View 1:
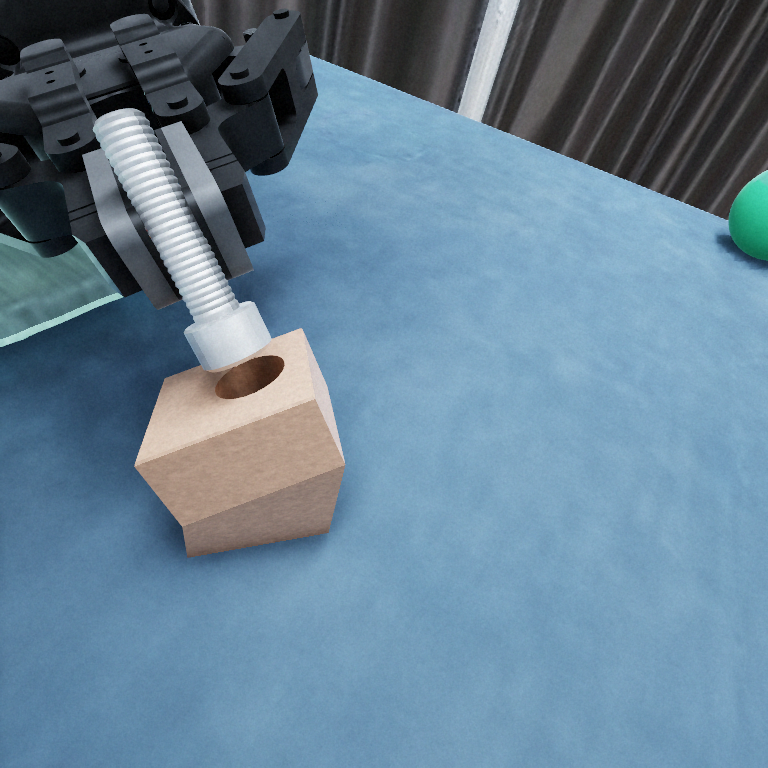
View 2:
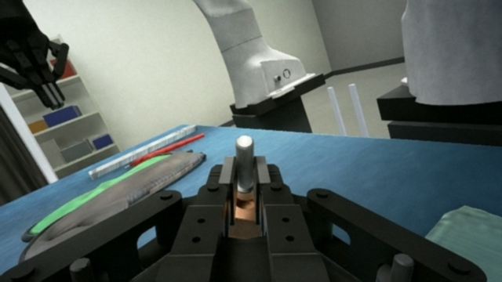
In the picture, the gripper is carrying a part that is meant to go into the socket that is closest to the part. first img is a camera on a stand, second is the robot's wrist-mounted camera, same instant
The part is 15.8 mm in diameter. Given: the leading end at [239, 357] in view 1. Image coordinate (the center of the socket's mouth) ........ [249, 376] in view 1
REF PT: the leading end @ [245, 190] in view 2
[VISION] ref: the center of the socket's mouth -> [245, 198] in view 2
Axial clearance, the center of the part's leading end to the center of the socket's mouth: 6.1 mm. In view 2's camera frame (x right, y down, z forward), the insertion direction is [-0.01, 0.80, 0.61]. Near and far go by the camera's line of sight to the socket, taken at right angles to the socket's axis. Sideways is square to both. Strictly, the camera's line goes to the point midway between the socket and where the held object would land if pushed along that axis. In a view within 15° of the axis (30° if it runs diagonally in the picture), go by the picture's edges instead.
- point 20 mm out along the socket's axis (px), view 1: [208, 298]

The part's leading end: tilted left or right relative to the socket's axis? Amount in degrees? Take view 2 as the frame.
0 deg

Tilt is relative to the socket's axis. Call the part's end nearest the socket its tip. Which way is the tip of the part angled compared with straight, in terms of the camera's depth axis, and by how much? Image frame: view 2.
Away from the camera, 12°

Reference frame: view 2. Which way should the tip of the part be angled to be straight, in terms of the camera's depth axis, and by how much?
Toward the camera, 12°
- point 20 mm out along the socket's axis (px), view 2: [245, 177]

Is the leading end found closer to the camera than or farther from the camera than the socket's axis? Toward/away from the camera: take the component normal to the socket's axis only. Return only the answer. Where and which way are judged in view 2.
farther

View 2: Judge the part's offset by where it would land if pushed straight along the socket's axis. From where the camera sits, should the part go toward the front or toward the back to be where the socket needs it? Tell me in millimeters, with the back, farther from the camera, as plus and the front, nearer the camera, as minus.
-1.9 mm
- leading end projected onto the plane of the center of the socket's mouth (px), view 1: [251, 379]
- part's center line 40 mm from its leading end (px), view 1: [144, 170]
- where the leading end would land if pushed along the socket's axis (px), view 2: [245, 196]
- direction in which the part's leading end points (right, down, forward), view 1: [0.35, 0.87, 0.36]
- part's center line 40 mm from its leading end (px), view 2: [244, 152]
